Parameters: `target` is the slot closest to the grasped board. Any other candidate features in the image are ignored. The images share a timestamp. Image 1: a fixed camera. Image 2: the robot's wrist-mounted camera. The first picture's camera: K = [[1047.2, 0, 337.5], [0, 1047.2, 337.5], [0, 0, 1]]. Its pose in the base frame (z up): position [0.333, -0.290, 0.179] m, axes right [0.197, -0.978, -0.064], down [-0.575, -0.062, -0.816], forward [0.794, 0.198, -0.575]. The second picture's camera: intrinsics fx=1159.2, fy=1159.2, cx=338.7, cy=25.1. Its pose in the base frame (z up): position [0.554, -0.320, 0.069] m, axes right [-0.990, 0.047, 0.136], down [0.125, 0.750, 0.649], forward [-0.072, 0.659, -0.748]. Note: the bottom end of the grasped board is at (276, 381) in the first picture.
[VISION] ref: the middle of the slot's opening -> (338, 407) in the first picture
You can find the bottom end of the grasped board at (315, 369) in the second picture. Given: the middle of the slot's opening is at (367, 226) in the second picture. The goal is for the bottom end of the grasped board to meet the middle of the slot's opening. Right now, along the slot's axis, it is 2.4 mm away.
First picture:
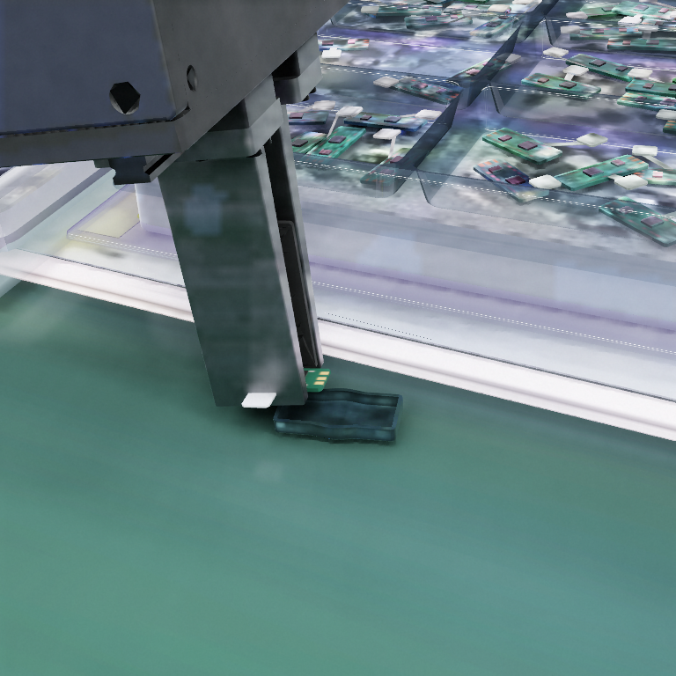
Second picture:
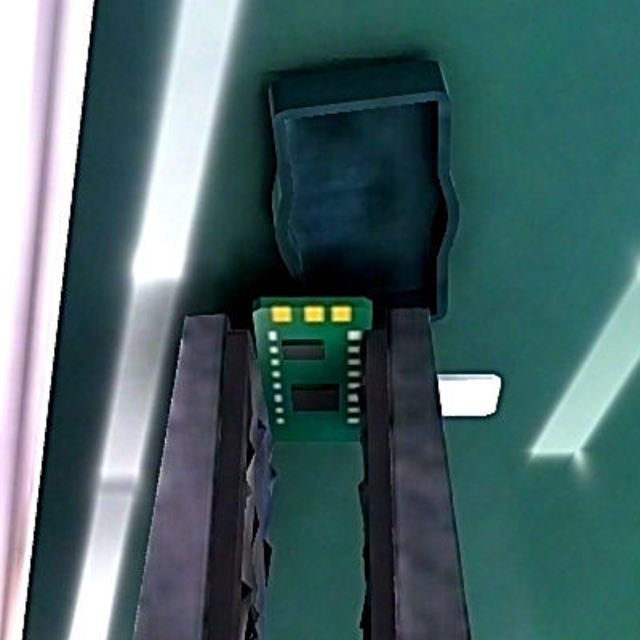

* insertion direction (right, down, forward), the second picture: [-0.14, -0.65, 0.75]
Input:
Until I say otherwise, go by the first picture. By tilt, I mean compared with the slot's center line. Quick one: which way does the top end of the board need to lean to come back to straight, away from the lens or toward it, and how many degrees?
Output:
Toward the lens, 9°
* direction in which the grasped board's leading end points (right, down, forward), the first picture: [0.13, 0.89, 0.44]
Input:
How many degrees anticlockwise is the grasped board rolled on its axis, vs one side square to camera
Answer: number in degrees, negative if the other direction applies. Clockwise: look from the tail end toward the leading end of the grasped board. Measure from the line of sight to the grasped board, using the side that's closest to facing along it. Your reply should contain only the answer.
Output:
-22
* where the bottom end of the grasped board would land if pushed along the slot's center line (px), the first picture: (277, 388)
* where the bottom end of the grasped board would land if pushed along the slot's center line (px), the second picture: (312, 349)
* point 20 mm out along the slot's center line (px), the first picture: (333, 347)
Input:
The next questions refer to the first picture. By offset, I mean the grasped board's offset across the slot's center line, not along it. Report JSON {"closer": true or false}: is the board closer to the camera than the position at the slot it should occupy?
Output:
{"closer": false}
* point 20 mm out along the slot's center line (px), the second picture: (406, 421)
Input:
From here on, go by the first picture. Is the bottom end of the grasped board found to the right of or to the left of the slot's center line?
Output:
left
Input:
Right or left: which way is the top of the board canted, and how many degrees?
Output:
Left, 3 degrees
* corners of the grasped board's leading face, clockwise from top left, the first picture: (235, 371), (331, 372), (321, 392), (221, 390)
